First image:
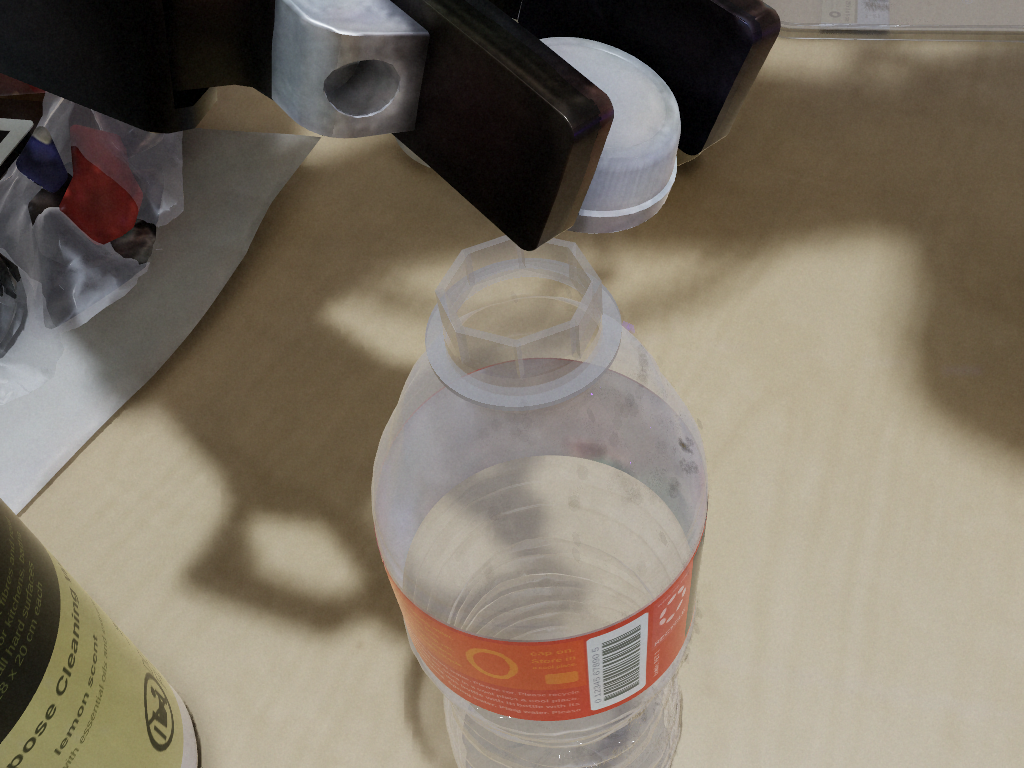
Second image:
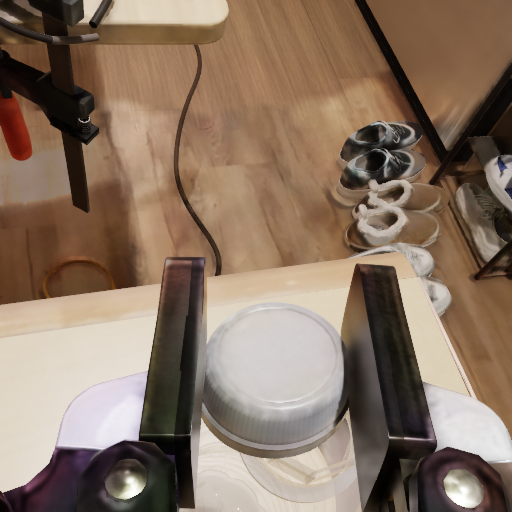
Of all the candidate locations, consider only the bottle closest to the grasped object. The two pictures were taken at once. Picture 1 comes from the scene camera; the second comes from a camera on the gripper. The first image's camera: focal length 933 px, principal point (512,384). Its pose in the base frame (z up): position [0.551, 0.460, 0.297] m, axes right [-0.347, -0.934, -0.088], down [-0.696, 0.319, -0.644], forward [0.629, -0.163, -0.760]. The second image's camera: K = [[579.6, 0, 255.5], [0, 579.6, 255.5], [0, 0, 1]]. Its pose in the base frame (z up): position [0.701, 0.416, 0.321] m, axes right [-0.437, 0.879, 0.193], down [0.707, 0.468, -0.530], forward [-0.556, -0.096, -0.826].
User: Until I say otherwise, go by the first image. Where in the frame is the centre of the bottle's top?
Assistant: (517,284)
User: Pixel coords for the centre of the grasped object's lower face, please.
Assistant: (571,158)
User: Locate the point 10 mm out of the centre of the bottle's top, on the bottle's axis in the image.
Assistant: (511,234)
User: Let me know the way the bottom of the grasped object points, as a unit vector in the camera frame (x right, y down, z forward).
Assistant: [-0.18, 0.59, 0.79]
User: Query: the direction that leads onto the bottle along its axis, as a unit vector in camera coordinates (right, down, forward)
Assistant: [0.09, 0.64, 0.76]
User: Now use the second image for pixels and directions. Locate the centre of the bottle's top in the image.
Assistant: (315,417)
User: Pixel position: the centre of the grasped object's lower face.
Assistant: (273,388)
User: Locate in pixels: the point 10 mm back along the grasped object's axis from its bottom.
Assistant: (276,356)
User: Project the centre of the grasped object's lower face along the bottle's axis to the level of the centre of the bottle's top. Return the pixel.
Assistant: (257,412)
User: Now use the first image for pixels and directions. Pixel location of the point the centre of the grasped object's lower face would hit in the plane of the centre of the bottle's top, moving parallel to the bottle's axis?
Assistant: (575,240)
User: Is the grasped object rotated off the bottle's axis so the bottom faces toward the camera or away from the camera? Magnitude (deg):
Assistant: Away, 3.8°
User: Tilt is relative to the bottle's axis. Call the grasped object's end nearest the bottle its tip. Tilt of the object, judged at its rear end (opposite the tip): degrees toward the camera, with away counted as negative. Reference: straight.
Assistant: 3.8°
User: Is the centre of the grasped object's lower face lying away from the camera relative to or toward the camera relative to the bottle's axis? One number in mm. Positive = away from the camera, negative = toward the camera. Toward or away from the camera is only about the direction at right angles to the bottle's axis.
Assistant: 9
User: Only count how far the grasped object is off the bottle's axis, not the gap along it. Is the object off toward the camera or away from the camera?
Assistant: away from the camera
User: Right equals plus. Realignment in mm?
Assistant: -9 mm
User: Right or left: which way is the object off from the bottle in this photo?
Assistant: It's off to the right.
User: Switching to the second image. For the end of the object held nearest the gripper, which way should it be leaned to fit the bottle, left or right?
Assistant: right
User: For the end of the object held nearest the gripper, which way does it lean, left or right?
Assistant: left
